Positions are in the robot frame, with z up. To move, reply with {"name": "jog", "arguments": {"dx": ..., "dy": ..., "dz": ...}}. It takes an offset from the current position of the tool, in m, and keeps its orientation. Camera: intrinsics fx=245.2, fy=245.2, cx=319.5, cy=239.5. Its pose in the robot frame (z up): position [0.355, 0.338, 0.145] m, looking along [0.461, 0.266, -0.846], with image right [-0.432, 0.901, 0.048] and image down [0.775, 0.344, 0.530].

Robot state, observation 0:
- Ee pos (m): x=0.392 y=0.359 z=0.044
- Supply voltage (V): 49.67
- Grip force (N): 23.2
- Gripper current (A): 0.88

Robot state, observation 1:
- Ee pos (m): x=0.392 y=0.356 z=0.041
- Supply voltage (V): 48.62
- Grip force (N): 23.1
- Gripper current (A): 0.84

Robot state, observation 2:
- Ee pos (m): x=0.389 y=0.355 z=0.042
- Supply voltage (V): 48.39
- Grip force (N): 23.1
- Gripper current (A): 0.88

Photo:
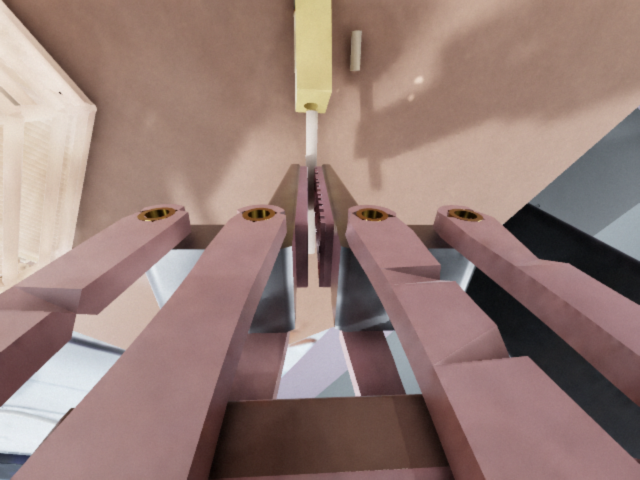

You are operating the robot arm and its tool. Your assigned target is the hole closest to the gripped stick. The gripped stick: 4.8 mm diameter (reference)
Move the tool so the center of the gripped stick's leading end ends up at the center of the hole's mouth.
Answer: {"name": "jog", "arguments": {"dx": -0.002, "dy": -0.001, "dz": 0.002}}

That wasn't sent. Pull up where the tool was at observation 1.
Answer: x=0.392 y=0.356 z=0.041
